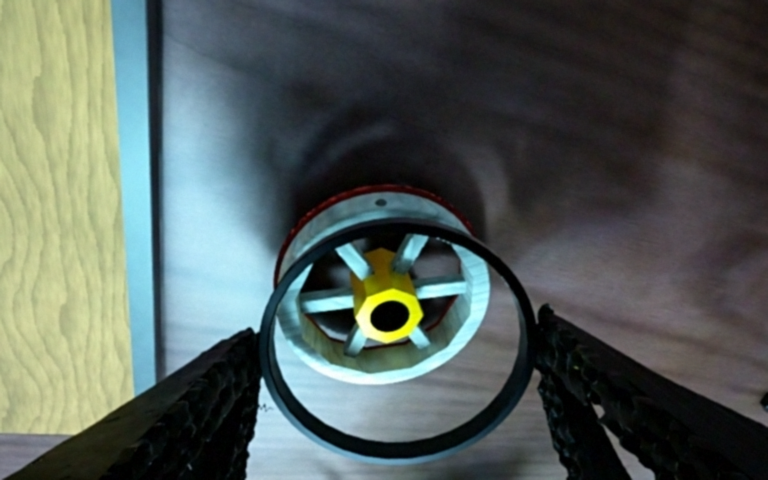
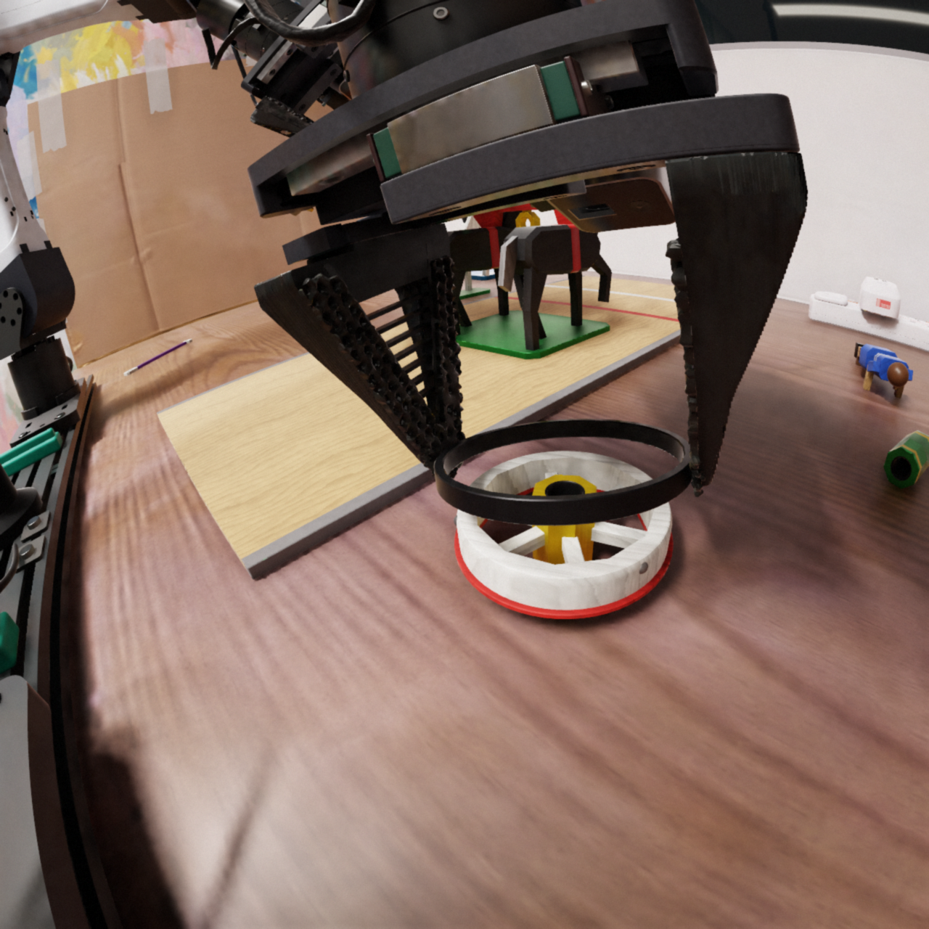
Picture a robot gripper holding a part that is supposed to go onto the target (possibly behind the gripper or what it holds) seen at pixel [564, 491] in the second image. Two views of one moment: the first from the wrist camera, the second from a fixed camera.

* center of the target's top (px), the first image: [390, 317]
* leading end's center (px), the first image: [397, 344]
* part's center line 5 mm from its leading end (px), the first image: [398, 355]
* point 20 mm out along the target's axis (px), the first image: [403, 369]
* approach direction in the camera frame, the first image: [-0.15, -0.45, 0.88]
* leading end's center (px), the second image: [564, 469]
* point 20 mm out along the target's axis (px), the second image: [565, 431]
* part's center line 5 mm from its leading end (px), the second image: [563, 452]
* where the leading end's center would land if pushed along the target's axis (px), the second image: [563, 496]
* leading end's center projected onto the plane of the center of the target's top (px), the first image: [391, 322]

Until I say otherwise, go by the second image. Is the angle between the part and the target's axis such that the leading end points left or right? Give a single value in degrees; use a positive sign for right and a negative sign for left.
3.1

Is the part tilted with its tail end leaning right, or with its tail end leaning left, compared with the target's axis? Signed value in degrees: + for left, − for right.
3.1

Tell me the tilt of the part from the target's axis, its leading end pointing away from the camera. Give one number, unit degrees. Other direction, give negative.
-12.0

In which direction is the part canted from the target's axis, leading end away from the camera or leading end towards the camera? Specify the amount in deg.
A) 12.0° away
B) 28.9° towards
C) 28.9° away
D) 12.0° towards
D

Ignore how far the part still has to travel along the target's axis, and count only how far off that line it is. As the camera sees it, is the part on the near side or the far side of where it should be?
the near side
